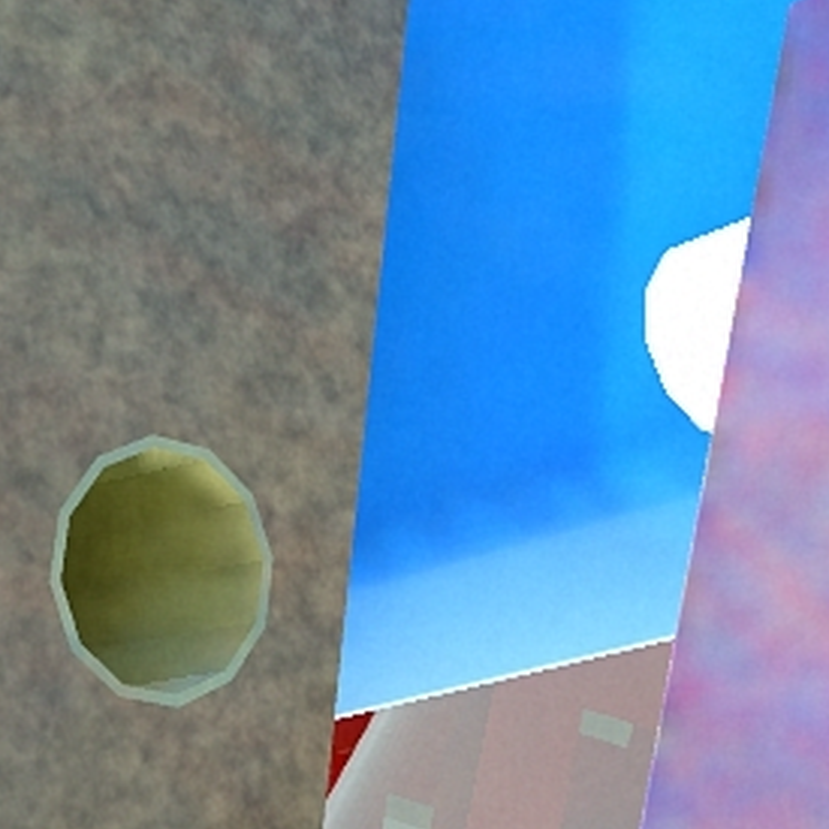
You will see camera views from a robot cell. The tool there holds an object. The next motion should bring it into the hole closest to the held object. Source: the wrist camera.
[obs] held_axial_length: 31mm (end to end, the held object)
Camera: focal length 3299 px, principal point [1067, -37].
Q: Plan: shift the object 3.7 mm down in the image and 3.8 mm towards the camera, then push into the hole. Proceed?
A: Not yet. Tilt the object's back end 6° down in the image, pivoting on its leading end. Then make that move, and slide it straight in.
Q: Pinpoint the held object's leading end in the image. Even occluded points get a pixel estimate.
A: [721, 338]
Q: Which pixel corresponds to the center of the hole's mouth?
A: [165, 570]
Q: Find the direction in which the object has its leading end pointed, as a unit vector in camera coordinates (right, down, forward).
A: [-0.76, 0.32, 0.56]
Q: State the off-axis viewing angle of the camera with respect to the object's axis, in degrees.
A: 48°
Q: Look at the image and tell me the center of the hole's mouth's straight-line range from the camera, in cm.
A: 11.7 cm
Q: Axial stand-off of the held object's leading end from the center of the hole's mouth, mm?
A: 23.3 mm
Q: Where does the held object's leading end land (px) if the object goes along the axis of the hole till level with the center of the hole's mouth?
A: [236, 444]
